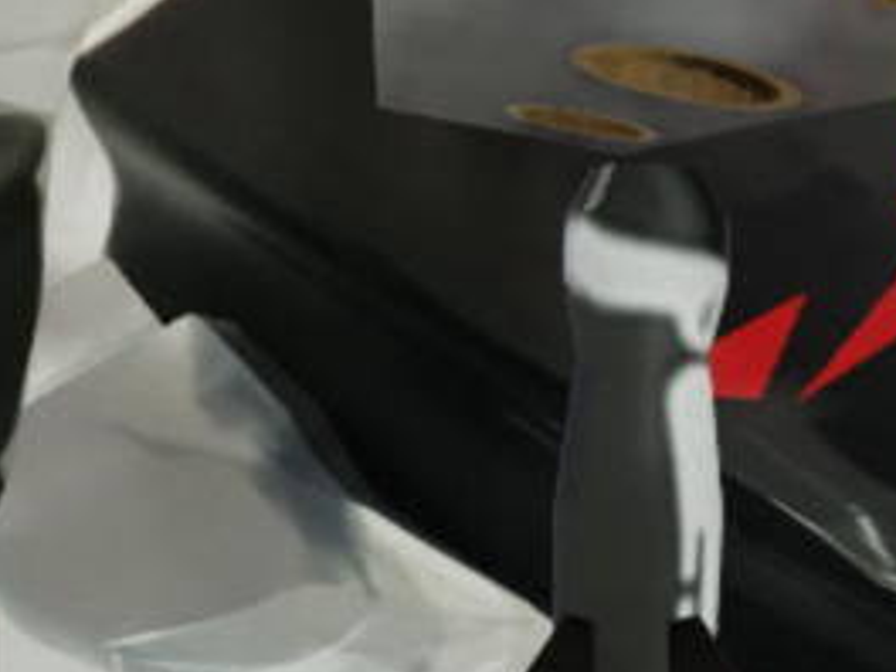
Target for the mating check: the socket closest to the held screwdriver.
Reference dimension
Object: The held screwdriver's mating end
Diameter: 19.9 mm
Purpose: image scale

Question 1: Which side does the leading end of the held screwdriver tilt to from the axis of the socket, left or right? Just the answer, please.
Left
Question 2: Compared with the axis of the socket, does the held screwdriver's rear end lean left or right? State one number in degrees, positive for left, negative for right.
-9
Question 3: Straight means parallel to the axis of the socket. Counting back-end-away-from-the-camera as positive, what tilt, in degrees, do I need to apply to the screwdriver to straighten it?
4 degrees
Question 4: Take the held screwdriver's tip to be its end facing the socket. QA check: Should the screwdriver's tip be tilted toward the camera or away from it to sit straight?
The tip should be tilted 4° toward the camera.
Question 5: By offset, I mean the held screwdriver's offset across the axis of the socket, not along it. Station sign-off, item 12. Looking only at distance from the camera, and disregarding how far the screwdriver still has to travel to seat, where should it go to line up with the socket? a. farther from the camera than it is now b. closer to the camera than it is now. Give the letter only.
b
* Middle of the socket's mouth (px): [686, 79]
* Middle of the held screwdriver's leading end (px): [649, 173]
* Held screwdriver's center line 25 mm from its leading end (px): [642, 377]
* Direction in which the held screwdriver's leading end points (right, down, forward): [0.03, -1.00, -0.03]
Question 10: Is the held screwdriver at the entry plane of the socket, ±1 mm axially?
No
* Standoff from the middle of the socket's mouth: 10.9 mm
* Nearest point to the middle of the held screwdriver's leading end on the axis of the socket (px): [668, 170]
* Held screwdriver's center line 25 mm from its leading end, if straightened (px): [612, 372]
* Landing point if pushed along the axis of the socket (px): [665, 87]
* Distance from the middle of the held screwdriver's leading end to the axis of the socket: 7.4 mm
